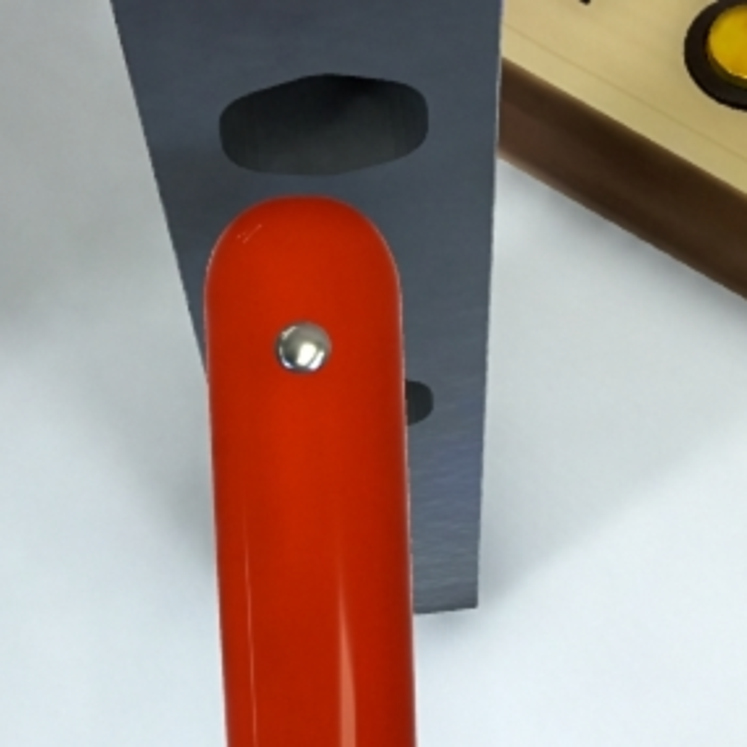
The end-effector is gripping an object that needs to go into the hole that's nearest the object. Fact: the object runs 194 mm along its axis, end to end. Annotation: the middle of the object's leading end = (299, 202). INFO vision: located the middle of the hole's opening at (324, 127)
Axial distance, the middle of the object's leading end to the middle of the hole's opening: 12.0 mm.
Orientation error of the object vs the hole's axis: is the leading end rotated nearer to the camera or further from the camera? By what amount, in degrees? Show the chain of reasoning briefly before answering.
Leading end at (299, 202)
30 mm back along its center line: (312, 510)
If it were straight, that would be at (332, 500)
The difference has a component of 8.8 px further from the camera
At about 4.66 px/mm, that's 8.8 / 4.66 = 1.9 mm
Its tail end leans asin(1.9 / 30) = 4° that way, so its leading end points nearer to the camera
So: Nearer, 4°
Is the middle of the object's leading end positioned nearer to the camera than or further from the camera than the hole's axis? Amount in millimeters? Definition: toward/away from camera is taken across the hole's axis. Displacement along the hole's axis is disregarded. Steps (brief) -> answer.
Leading end at (299, 202), hole at (324, 127)
Gap along the axis ≈ 12.0 mm
Pushed straight in, it lands at (287, 92)
Its miss has a component of 37.7 px nearer to the camera
Scale that way ≈ 6.25 px/mm
Offset = 37.7 / 6.25 = 6.0 mm
So: Nearer, 6.0 mm
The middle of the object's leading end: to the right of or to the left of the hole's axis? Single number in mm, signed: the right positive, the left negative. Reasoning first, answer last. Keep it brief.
Leading end at (299, 202), hole at (324, 127)
Gap along the axis ≈ 12.0 mm
Pushed straight in, it lands at (287, 92)
Its miss has a component of 33.5 px to the left
Scale that way ≈ 10.51 px/mm
Offset = 33.5 / 10.51 = 3.2 mm
So: -3.2
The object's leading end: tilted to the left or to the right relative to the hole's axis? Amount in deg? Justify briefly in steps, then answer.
Leading end at (299, 202)
30 mm back along its center line: (312, 510)
If it were straight, that would be at (332, 500)
The difference has a component of 21.2 px to the left
At about 11.54 px/mm, that's 21.2 / 11.54 = 1.8 mm
Its tail end leans asin(1.8 / 30) = 3° that way, so its leading end points to the right
So: Right, 3°
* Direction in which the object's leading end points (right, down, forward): [-0.07, -0.96, 0.28]
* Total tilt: 5°
